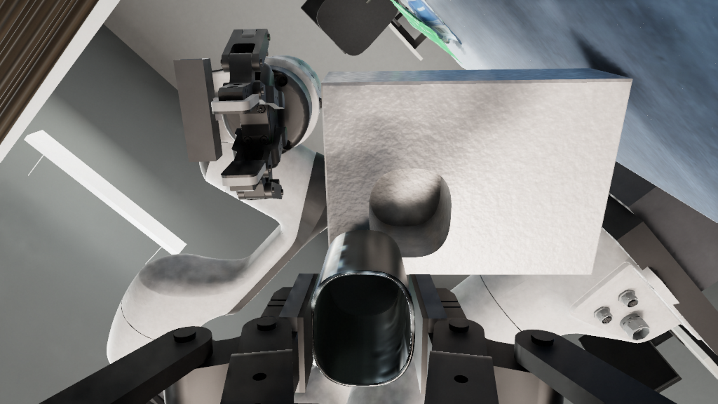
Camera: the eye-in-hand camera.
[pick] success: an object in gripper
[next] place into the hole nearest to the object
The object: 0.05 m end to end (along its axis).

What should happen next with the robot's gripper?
Swing the object's tail end 11 degrees further from the camera, pivoting on its leading end. Shift the object 20 mm to the right and 22 mm nearer to the camera. Then guide it straight in.
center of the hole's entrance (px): [409, 214]
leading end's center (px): [364, 273]
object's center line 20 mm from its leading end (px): [363, 292]
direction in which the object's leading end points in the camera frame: [0.02, -0.19, 0.98]
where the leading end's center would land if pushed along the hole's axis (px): [364, 265]
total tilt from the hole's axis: 11 degrees
